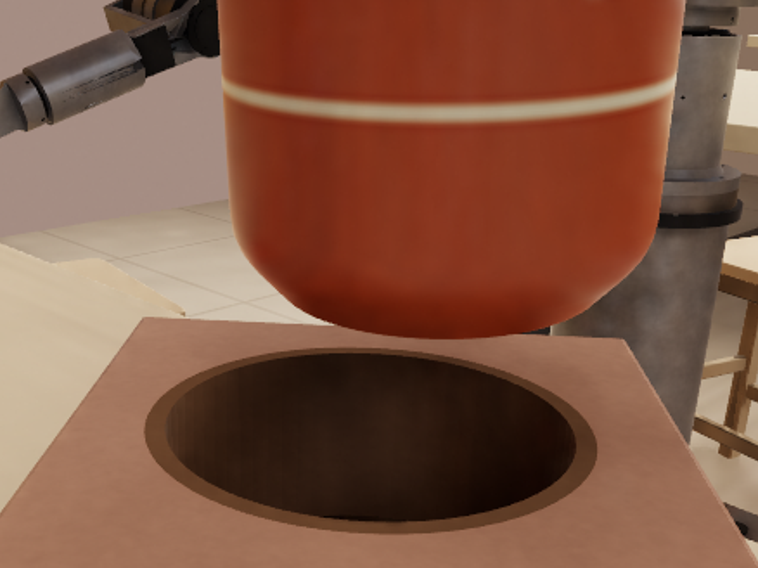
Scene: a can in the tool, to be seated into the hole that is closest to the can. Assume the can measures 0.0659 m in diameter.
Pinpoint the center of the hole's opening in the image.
(369, 422)

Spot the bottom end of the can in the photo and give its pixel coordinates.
(437, 281)

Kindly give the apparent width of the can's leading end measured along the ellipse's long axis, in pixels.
331

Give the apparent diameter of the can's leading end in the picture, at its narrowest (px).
110

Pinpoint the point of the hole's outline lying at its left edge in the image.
(170, 410)

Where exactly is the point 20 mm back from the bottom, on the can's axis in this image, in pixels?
(441, 157)

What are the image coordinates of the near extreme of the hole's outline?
(356, 521)

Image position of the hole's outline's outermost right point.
(574, 435)

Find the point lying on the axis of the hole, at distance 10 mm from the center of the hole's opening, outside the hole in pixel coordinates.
(371, 365)

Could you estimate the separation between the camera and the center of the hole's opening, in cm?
17.3 cm

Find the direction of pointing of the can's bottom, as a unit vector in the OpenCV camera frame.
[0.02, 0.90, 0.43]

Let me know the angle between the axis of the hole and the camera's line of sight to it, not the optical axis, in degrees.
66.3

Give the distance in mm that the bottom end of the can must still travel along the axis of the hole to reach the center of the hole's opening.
22.6 mm

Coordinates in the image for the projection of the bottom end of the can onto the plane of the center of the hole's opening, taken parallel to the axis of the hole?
(428, 408)

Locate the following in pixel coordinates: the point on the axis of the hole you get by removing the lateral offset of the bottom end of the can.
(375, 290)

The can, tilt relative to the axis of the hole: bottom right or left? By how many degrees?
2.3 degrees right

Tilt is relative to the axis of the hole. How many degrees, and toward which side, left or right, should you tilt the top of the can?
2.3 degrees, right

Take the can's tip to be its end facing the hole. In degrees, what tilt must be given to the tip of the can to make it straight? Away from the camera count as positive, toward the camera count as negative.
-3.2°

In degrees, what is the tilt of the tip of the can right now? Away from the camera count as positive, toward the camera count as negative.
+3.2°

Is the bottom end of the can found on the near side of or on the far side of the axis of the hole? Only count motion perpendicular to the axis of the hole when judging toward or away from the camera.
Far side

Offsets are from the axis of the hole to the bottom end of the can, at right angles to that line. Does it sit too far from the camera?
Yes.

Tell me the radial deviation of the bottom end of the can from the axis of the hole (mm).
12.2
